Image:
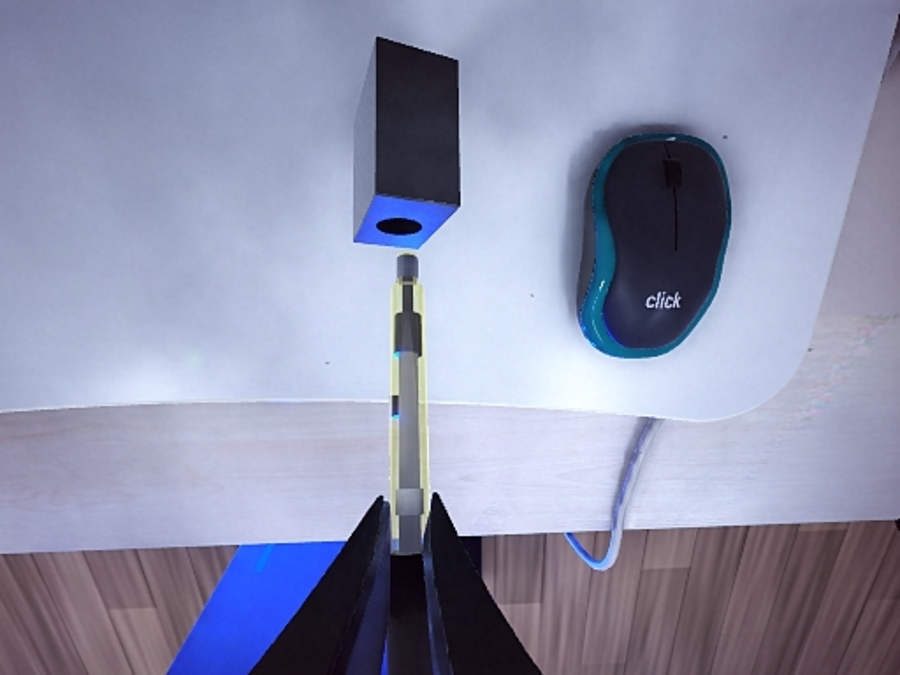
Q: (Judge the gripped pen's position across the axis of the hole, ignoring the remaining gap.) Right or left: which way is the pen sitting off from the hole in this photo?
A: right
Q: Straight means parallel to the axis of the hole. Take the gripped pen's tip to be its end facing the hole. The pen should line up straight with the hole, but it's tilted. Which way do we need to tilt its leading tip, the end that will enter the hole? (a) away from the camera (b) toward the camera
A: b
